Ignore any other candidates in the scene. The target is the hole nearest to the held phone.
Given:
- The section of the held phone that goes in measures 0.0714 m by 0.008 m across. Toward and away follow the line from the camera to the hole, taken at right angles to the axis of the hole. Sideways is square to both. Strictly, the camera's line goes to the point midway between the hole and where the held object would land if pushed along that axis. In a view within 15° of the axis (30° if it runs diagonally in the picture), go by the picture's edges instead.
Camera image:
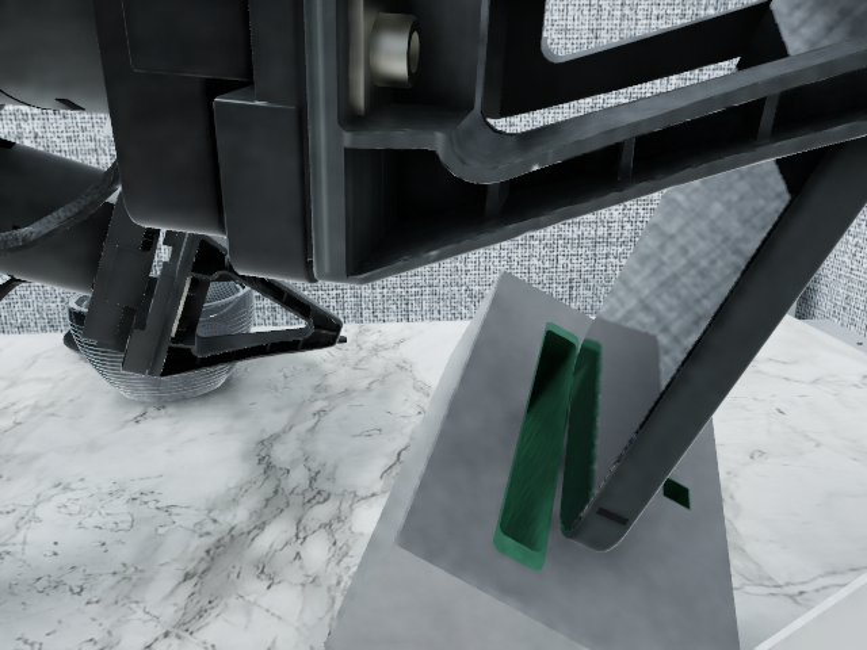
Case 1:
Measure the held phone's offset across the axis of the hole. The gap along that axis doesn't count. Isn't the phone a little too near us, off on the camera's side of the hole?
Yes
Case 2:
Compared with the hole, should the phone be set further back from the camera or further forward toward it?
Further back
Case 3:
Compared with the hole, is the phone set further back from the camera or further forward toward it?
Further forward
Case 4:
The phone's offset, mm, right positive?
9.2 mm
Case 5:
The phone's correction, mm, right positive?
-9.2 mm
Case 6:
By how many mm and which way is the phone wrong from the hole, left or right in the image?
9.2 mm right
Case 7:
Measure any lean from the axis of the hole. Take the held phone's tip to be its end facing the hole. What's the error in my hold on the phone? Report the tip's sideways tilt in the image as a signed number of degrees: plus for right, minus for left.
6.4°
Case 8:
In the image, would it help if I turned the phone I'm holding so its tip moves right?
No
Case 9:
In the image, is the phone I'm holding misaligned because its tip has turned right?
Yes
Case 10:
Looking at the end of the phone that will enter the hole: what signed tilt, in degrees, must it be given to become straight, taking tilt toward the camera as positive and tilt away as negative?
-1.8°
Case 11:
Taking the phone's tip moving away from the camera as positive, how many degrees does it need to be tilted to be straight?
1.8°
